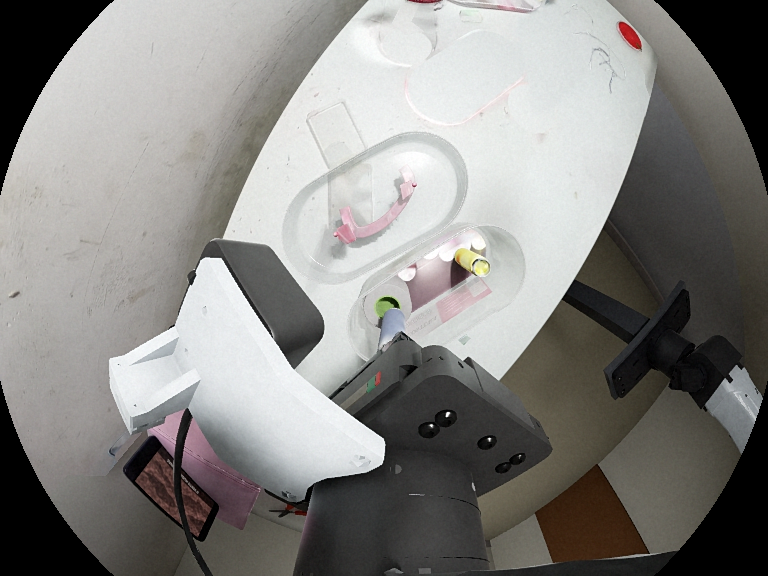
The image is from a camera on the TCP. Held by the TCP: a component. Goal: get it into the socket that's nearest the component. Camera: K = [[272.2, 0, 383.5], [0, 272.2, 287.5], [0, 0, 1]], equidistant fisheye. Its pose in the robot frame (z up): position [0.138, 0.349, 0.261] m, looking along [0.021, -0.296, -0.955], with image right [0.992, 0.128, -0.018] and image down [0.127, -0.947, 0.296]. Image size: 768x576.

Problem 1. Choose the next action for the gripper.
Tilt the component's back end 3° right, pivoting on its leading end. Move the component 5.3 mm left and 1.1 mm toward the camera. Then push it straight in.

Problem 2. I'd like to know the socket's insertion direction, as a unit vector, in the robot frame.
[0.00, 0.00, -1.00]

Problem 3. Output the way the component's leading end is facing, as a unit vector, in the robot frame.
[0.06, 0.00, -1.00]

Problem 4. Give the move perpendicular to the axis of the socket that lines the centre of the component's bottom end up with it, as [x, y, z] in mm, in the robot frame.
[-5.4, 0.3, 0.0]

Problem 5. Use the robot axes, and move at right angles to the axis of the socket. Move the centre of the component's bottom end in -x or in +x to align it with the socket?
-x

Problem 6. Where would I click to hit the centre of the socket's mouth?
(387, 308)

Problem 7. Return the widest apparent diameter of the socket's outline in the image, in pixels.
24 px

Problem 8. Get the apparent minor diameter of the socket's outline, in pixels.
22 px

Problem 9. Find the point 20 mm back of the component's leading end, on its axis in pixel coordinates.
(393, 326)

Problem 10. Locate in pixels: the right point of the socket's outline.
(399, 307)

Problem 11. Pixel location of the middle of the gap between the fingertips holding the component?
(396, 347)

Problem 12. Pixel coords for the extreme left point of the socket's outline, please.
(375, 308)

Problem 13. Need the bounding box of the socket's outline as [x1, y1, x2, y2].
[375, 296, 399, 318]

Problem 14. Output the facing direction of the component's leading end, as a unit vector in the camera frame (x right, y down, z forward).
[0.08, -0.29, 0.95]

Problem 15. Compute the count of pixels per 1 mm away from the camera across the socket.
1.1

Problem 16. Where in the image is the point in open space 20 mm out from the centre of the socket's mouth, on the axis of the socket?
(387, 317)

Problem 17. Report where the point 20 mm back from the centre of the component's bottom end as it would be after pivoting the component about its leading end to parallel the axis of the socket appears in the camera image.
(394, 326)

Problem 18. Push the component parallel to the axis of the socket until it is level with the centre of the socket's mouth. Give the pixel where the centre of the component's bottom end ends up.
(394, 309)
